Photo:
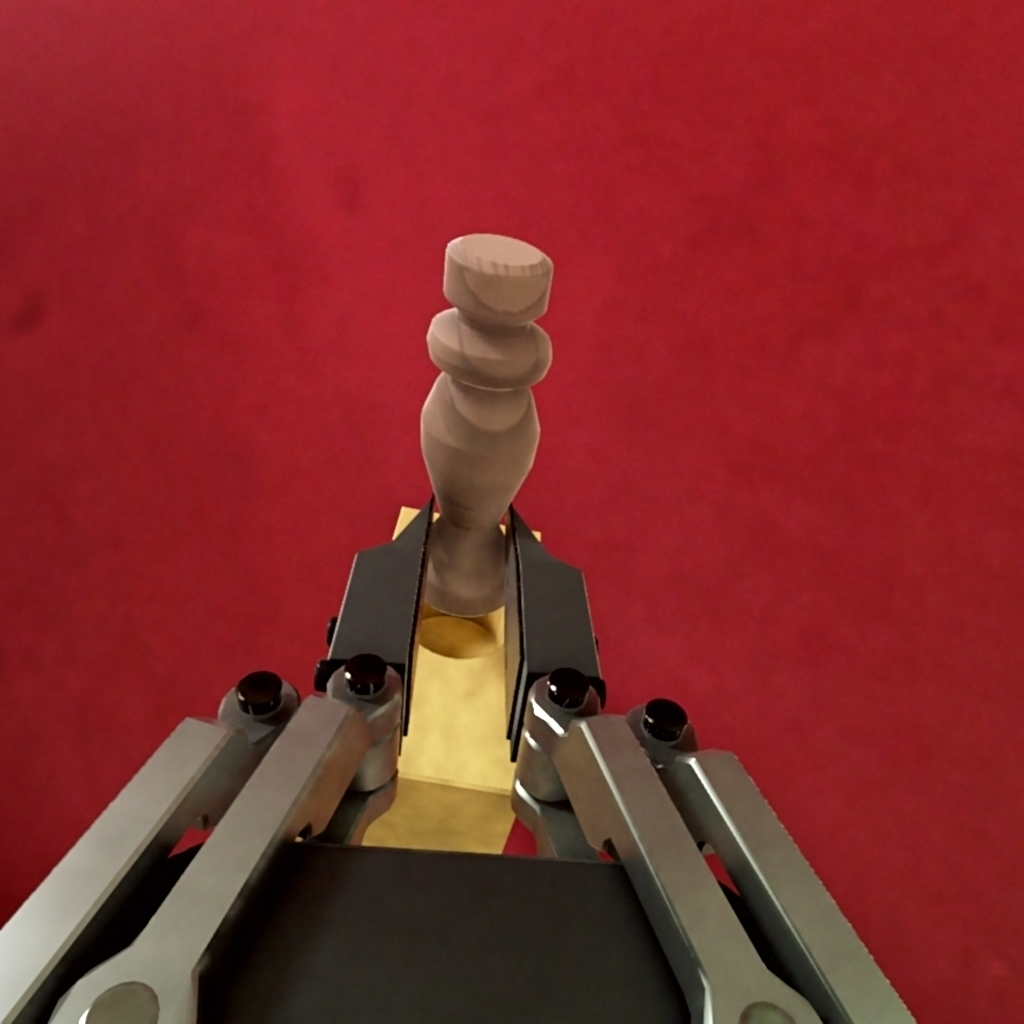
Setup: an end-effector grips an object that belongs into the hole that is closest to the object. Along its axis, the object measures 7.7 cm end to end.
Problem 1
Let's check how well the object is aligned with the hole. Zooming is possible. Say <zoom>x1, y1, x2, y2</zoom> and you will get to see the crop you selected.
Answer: <zoom>140, 210, 700, 770</zoom>
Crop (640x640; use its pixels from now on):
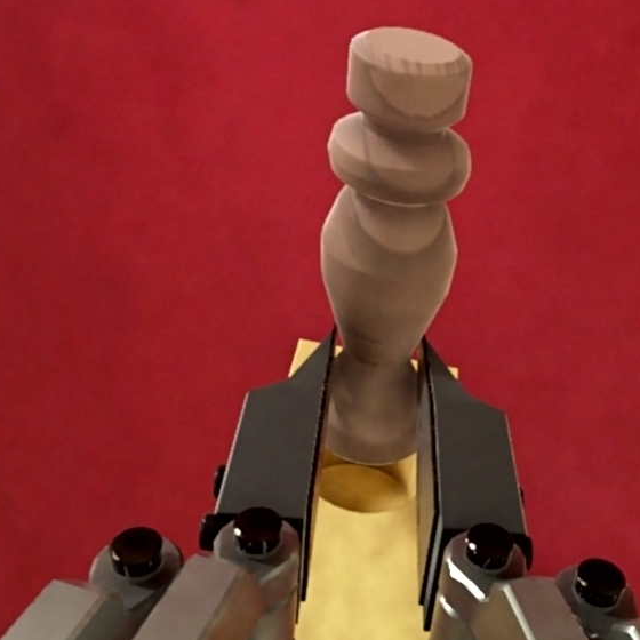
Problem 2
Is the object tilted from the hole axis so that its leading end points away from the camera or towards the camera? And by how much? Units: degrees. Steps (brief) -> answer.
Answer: If it were straight, the object would be seen about 43° from end-on
It's seen about 44° from end-on
Its rear end leans 44 - 43 = 1° away from the camera, so its leading end points towards the camera
Answer: towards, 1°
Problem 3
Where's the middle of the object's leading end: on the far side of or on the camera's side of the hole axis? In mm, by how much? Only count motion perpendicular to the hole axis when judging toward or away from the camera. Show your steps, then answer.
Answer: Leading end at (367, 430), hole at (362, 467)
Gap along the axis ≈ 15.3 mm
Pushed straight in, it lands at (358, 479)
Its miss has a component of 12.4 px towards the camera
Scale that way ≈ 3.64 px/mm
Offset = 12.4 / 3.64 = 3.4 mm
Answer: camera's side, 3.4 mm
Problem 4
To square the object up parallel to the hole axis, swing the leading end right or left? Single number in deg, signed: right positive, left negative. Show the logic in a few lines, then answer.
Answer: Leading end at (367, 430)
50 mm back along its center line: (406, 216)
If it were straight, that would be at (408, 221)
The difference has a component of 2.7 px left
At about 6.2 px/mm, that's 2.7 / 6.2 = 0.4 mm
Its rear end leans asin(0.4 / 50) = 0° that way
Answer: 0
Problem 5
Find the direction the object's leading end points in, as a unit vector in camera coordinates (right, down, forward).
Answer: [-0.17, 0.76, 0.63]
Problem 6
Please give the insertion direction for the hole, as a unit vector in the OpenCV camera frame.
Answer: [-0.18, 0.74, 0.65]
